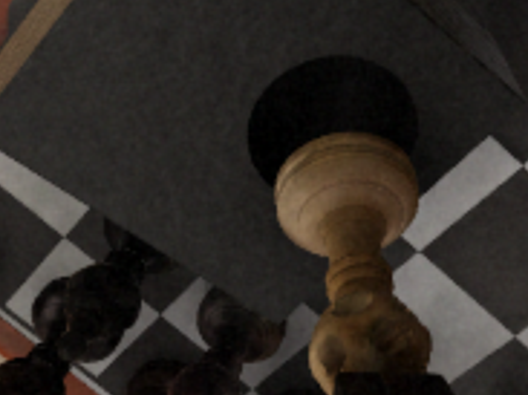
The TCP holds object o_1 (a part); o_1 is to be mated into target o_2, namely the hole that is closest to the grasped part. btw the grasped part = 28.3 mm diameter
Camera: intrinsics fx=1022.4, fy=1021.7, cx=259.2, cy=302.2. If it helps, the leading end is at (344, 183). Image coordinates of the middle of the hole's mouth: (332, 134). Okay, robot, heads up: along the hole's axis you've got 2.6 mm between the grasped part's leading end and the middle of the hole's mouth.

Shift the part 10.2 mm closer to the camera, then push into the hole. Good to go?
No. Tilt the part's rear end 3° right and 9° closer to the camera, pivoting on its leading end. Then make that move, and guide it straight in.
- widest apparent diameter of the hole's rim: 173 px
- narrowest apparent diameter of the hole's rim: 148 px
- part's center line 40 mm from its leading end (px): (367, 336)
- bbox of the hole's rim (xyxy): [247, 55, 418, 205]
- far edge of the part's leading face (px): (355, 232)
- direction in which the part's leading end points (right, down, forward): [-0.04, -0.75, 0.66]
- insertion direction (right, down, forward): [-0.06, -0.64, 0.77]
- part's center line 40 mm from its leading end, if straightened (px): (372, 311)
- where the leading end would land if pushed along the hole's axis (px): (343, 176)
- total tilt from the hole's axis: 9°
